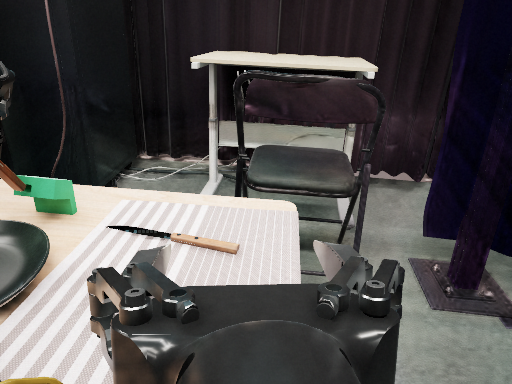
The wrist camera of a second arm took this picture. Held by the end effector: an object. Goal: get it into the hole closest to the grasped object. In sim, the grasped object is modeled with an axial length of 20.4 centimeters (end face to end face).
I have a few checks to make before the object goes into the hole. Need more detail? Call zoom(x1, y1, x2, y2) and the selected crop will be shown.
zoom(0, 130, 100, 230)
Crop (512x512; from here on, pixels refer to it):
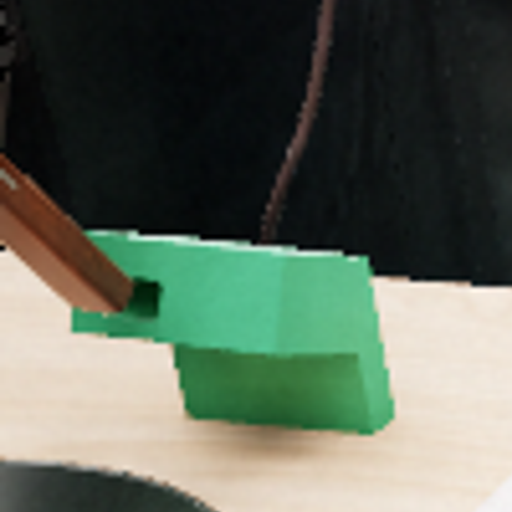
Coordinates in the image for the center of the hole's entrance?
[130, 298]
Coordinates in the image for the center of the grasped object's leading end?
[100, 296]
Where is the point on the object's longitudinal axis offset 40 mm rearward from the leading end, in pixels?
[25, 223]
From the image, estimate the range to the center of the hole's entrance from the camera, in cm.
62.1 cm
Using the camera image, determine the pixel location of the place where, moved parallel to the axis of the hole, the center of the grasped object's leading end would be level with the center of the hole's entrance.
[130, 296]
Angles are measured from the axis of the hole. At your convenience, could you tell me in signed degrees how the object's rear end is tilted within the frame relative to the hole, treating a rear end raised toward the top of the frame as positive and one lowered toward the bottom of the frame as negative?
+27.0°
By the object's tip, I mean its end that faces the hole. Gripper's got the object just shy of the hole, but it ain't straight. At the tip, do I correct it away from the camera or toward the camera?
Toward
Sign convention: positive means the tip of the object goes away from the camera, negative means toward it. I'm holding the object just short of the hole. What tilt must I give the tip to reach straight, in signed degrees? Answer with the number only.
-9.2
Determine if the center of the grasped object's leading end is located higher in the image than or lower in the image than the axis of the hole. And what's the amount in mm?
higher, 1 mm
